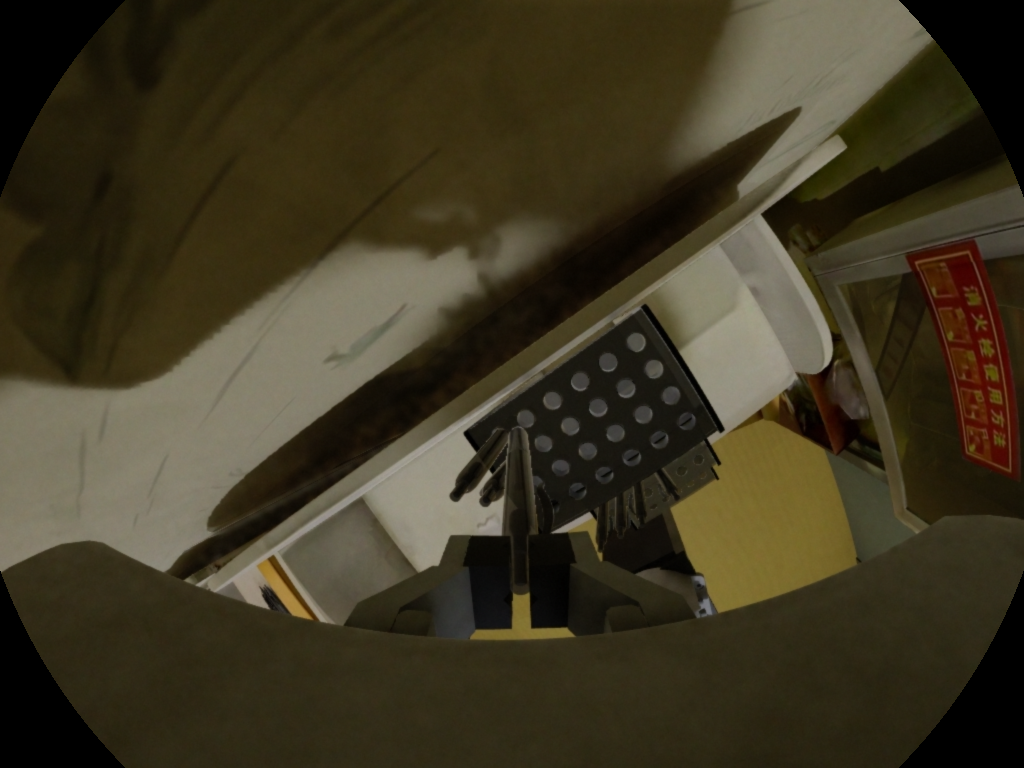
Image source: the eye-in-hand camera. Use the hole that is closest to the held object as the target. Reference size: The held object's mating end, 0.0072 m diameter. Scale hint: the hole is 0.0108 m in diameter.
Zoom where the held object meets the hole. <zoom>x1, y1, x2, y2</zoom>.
<zoom>450, 380, 550, 480</zoom>
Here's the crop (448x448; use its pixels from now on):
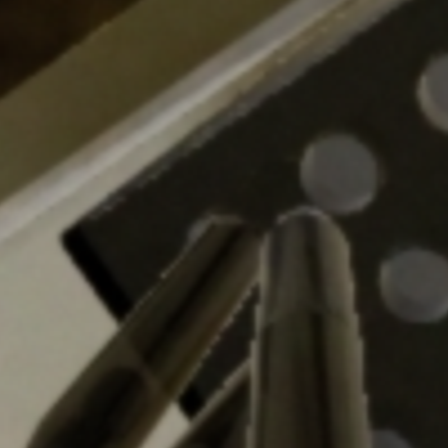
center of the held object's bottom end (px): [304, 219]
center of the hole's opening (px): [338, 175]
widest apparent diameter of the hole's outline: 79 px
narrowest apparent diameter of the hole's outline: 75 px
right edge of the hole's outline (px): [377, 176]
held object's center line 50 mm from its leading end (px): [306, 345]
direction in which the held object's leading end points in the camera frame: [0.01, -0.14, 0.99]
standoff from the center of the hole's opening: 1.6 cm
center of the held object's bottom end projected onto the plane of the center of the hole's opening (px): [327, 192]
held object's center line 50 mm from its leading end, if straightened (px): [202, 336]
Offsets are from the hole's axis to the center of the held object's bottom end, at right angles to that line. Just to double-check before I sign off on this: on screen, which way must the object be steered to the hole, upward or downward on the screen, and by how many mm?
Upward, 2 mm
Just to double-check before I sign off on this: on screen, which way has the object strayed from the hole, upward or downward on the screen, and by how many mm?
Downward, 2 mm
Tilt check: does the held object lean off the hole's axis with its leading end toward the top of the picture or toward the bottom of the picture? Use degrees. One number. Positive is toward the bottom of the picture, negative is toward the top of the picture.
-1
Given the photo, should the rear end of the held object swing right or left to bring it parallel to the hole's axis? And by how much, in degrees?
left, 12 deg
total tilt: 12 deg
